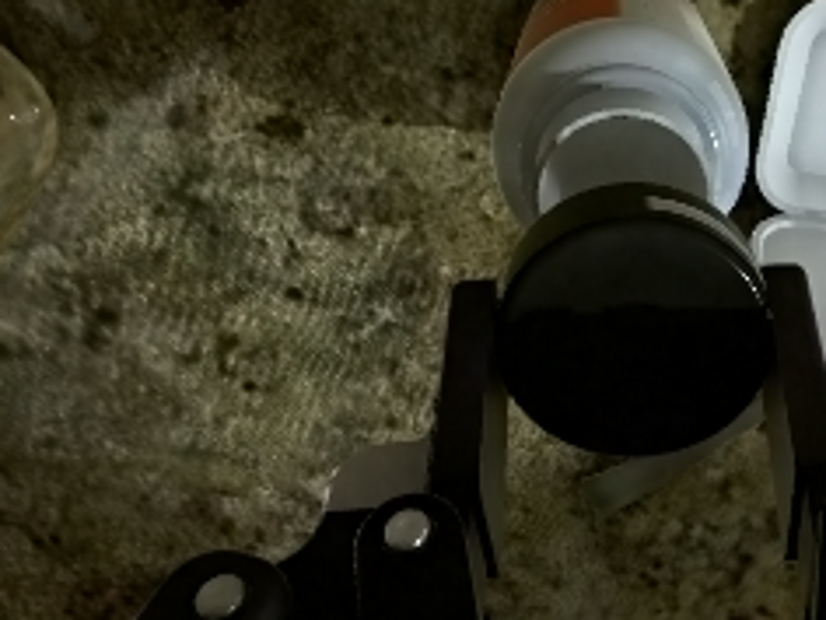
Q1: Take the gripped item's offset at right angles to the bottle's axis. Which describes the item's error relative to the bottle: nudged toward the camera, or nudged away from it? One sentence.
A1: It's nudged away from the camera.
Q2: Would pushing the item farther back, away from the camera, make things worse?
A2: Yes
